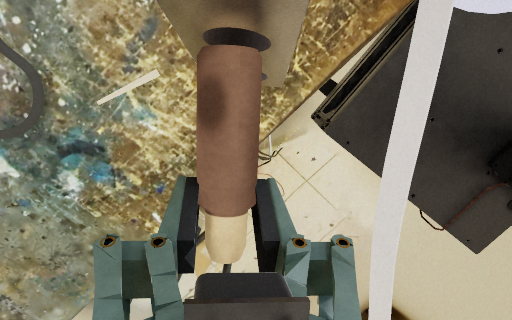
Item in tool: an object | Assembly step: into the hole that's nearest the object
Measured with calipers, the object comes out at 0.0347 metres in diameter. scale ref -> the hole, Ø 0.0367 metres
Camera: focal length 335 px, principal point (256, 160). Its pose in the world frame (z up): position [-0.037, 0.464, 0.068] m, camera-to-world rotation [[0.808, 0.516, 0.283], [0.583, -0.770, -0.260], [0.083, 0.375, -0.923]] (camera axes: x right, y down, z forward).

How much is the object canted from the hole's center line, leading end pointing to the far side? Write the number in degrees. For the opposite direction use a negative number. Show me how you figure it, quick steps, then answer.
If it were straight, the object would be seen about 72° from end-on
It's seen about 82° from end-on
Its rear end leans 82 - 72 = 10° to the far side, so its leading end points to the near side
Answer: -10
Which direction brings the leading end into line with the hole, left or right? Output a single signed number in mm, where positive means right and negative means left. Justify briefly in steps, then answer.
Leading end at (230, 49), hole at (236, 41)
Gap along the axis ≈ 4.8 mm
Pushed straight in, it lands at (230, 40)
Its miss has a component of 6.0 px left
Scale that way ≈ 1.88 px/mm
Offset = 6.0 / 1.88 = 3.2 mm
Answer: 3.2
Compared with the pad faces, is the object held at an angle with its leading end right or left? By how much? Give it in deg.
1° left
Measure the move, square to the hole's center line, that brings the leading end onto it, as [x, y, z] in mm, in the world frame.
[2.8, 1.5, 0.0]
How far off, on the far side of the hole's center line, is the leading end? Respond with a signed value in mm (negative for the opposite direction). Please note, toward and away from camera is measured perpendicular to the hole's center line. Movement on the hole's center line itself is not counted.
-0.1
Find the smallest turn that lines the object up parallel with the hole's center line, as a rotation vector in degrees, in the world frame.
[-7, -6, -4]
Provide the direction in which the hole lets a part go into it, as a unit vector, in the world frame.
[-0.44, 0.82, -0.37]
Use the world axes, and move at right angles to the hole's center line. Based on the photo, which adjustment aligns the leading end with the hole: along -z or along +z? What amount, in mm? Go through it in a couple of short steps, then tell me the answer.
Move right ≈ 3.2 mm, along [0.88, 0.48, 0.03]
Move to the far side ≈ 0.1 mm, along [0.20, -0.31, -0.93]
z: 3.2 × 0.03 + 0.1 × -0.93 = 0.0 mm
Answer: 0.0 mm
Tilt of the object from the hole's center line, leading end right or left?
left
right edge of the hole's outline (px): (271, 45)
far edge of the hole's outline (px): (235, 52)
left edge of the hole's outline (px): (202, 36)
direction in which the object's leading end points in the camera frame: [0.03, -0.99, -0.17]
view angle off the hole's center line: 71°
